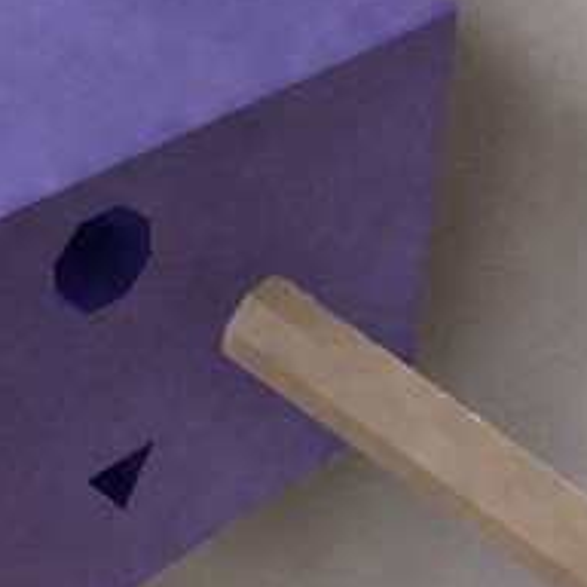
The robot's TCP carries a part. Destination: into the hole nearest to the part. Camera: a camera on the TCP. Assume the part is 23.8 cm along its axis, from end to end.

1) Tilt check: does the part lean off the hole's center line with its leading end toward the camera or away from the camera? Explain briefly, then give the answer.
Leading end at [254, 315]
10 mm back along its center line: [373, 400]
If it were straight, that would be at [363, 396]
The difference has a component of 13.6 px away from the camera
At about 6.97 px/mm, that's 13.6 / 6.97 = 2.0 mm
Its back end leans asin(2.0 / 10) = 12° that way, so its leading end points toward the camera
Answer: Toward
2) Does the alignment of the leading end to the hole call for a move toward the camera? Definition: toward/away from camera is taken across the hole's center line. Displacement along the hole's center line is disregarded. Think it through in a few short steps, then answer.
Leading end at [254, 315], hole at [104, 260]
Gap along the axis ≈ 13.8 mm
Pushed straight in, it lands at [112, 210]
Its miss has a component of 24.4 px toward the camera
Scale that way ≈ 9.37 px/mm
Offset = 24.4 / 9.37 = 2.6 mm
Answer: No
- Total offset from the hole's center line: 4.1 mm
